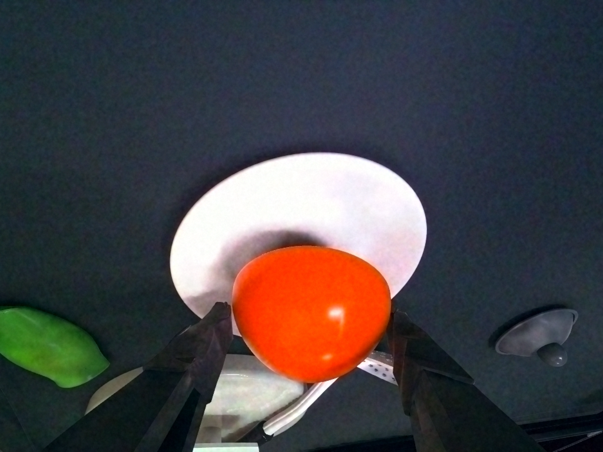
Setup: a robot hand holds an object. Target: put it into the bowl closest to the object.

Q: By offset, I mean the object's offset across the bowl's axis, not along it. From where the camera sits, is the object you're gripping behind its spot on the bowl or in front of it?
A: Behind
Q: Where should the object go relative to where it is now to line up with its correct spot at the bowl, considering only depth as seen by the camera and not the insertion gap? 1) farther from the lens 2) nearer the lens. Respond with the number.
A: 2
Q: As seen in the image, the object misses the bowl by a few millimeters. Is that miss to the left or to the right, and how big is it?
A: To the left, 1.0 mm
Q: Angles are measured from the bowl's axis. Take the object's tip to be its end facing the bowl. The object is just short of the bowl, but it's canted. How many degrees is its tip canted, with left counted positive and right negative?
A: -14°
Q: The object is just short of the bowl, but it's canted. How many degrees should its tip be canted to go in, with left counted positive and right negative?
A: +14°
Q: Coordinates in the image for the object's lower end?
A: (310, 299)
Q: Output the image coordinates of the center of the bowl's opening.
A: (306, 270)
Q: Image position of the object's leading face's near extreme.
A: (297, 244)
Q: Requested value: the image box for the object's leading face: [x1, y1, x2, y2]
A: [233, 244, 390, 338]
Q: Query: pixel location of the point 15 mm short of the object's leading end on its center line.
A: (308, 337)
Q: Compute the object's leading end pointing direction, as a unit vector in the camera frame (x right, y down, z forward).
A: [0.06, -0.65, 0.75]
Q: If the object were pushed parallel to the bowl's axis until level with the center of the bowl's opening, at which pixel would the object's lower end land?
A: (305, 277)
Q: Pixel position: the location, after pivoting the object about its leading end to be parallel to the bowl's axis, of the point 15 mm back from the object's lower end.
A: (319, 336)
